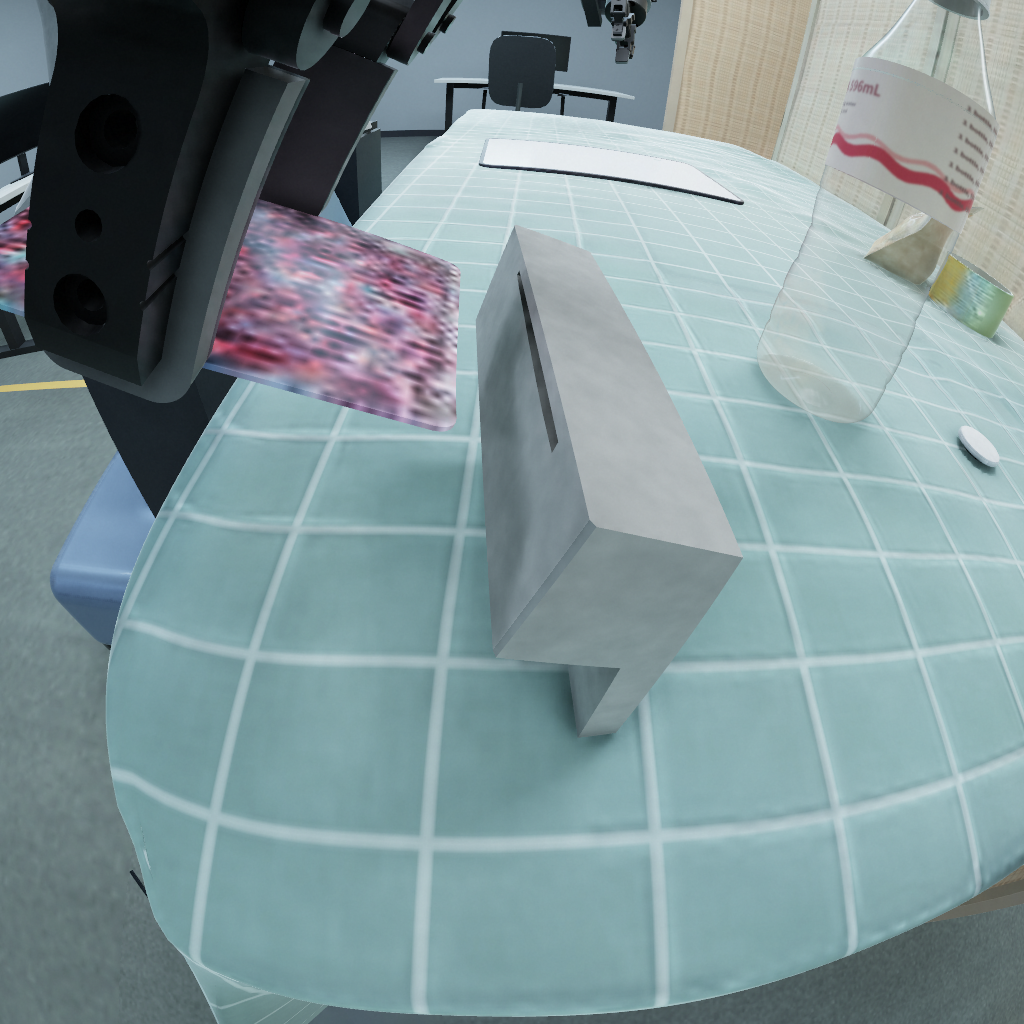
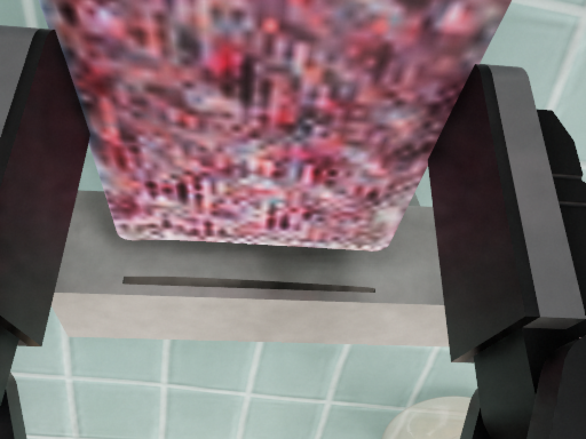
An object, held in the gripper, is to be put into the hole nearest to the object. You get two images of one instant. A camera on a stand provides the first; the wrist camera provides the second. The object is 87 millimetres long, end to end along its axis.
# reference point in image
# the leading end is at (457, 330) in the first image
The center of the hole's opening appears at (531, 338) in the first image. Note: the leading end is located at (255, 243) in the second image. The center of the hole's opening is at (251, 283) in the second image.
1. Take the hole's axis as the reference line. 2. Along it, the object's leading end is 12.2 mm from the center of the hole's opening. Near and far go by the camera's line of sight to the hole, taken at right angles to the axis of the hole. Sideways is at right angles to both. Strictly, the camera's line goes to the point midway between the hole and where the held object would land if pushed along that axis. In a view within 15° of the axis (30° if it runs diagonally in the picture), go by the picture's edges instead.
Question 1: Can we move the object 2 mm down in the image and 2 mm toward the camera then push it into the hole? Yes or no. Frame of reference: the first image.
No. That move goes the wrong way. Tilt the object's tail end 5° down in the image and 2° away from the camera, pivoting on its leading end. Shift the object 2 mm up in the image and 2 mm toward the camera. Then push it straight in.
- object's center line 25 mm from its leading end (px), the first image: (316, 282)
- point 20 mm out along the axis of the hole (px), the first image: (417, 305)
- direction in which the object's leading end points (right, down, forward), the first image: [0.89, 0.26, 0.38]
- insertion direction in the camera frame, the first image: [0.93, 0.19, 0.32]
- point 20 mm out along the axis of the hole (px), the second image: (253, 231)
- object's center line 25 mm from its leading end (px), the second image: (260, 172)
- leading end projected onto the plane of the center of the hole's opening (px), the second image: (253, 273)
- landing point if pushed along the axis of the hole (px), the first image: (524, 349)
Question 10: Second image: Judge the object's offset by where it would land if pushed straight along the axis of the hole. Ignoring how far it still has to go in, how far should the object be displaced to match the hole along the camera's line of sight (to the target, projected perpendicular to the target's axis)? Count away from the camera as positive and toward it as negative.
-3 mm
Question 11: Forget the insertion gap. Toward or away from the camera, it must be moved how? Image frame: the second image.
Toward the camera
